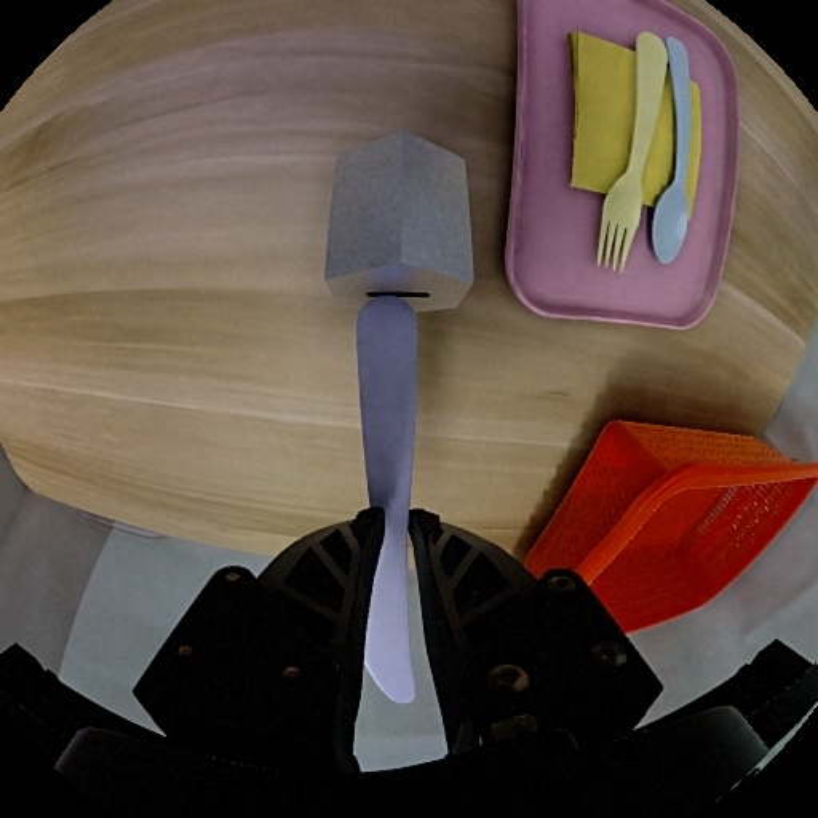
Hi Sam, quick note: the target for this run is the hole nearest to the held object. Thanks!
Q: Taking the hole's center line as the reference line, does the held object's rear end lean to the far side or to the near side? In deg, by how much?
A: 4° to the far side

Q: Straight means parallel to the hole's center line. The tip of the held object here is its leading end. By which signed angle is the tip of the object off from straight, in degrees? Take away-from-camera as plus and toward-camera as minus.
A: -4°

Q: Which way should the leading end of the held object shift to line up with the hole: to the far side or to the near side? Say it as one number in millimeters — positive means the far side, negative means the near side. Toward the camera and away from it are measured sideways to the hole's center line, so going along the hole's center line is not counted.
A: +3.4

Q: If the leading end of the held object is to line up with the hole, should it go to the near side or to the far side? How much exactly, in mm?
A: 3.4 mm to the far side

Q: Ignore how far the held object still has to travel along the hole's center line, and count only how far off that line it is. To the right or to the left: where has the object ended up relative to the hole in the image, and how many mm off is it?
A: To the left, 3.4 mm

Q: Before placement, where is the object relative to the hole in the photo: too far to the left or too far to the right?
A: It's too far to the left.

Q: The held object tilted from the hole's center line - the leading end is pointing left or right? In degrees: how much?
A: 0°

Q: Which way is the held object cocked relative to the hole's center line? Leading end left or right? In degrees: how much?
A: 0°

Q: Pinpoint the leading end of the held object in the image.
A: (387, 295)

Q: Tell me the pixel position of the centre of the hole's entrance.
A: (398, 294)

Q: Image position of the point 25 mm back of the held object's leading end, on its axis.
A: (386, 371)

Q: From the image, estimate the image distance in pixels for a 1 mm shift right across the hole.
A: 2.9

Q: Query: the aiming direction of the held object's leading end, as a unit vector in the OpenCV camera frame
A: [0.01, -1.00, -0.06]

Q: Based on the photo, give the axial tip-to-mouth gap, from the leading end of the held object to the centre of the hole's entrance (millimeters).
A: 1.8

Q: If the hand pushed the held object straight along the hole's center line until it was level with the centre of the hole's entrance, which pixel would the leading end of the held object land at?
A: (387, 290)

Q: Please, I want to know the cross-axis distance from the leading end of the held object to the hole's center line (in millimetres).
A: 4.8
